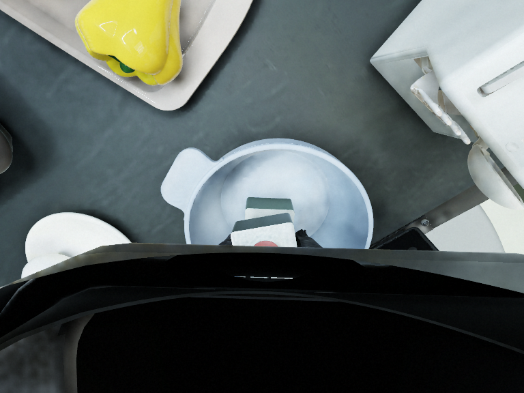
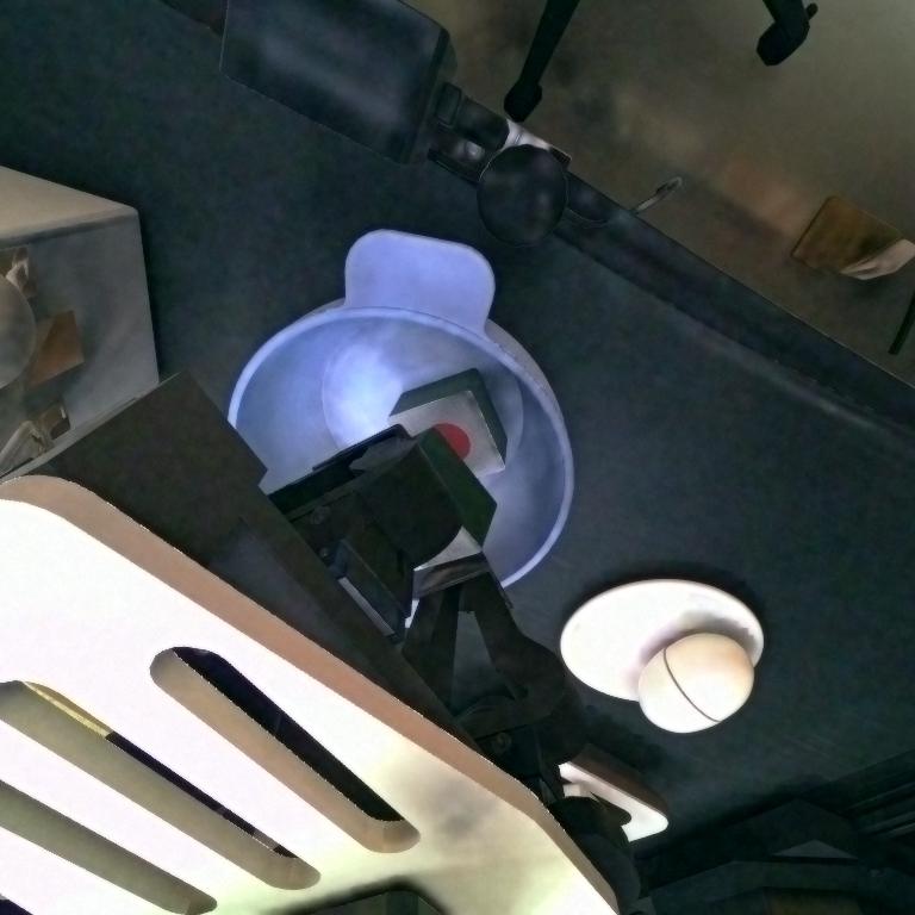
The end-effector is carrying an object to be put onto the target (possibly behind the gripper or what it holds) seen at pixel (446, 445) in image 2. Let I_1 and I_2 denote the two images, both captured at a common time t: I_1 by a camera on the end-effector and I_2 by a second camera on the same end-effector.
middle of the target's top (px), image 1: [268, 230]
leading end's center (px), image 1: [266, 241]
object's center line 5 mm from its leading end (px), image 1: [266, 244]
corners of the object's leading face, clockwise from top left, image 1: [234, 221], [289, 211], [297, 260], [244, 269]
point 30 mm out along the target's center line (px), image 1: [270, 254]
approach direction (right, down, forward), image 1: [0.00, -0.39, 0.92]
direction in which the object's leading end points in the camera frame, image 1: [0.01, -0.21, 0.98]
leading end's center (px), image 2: [430, 482]
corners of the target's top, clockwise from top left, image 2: [383, 418], [470, 389], [507, 470], [425, 493]
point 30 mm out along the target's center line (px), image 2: [431, 491]
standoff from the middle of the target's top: 2.0 cm
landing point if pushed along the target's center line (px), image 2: [440, 452]
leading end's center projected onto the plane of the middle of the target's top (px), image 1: [265, 226]

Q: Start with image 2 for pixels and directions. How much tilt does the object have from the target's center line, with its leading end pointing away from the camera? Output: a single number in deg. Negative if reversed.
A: -8

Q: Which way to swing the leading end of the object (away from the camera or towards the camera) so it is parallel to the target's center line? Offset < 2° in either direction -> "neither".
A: away

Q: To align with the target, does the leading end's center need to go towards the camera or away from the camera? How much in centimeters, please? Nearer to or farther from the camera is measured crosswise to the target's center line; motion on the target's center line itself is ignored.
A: towards, 0.4 cm

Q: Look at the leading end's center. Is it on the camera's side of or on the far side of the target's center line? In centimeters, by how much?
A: far side, 0.4 cm

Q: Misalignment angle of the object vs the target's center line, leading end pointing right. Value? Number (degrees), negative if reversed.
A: 7

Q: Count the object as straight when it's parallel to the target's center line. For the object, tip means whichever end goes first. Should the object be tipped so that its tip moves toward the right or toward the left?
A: Its tip should move toward the left.

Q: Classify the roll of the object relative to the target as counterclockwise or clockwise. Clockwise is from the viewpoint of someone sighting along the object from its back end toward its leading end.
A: counterclockwise

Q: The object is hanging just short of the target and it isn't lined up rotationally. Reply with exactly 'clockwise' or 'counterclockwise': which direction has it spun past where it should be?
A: counterclockwise
